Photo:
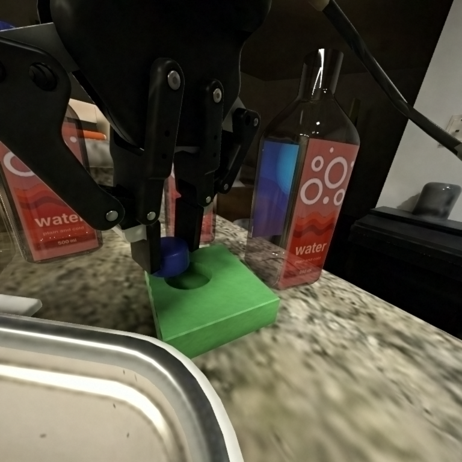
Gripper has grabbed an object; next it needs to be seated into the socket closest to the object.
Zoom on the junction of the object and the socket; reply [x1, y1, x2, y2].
[50, 180, 220, 350]
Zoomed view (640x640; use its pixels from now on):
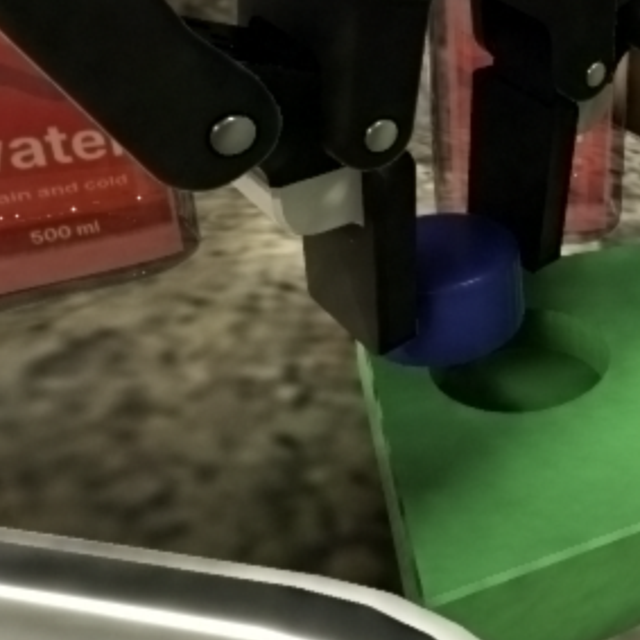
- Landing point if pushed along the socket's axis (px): (446, 331)
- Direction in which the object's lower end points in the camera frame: [-0.06, 0.90, 0.43]

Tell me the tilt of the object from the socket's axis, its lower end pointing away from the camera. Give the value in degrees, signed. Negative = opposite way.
+4

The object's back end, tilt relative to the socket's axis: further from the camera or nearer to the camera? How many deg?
Nearer, 4°
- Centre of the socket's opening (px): (521, 354)
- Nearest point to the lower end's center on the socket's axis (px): (521, 340)
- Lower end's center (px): (445, 317)

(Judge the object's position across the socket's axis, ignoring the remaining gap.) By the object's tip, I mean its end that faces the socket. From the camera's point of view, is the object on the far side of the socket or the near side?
The far side

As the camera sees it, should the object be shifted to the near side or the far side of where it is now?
the near side

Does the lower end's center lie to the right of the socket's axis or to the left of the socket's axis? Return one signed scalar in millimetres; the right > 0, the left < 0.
-14.5

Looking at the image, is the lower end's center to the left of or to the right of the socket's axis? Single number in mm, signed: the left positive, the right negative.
+14.5
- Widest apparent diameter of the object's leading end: 162 px
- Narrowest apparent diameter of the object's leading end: 89 px
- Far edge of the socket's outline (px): (517, 308)

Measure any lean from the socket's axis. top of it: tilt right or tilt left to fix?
right
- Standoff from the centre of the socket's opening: 3.4 mm
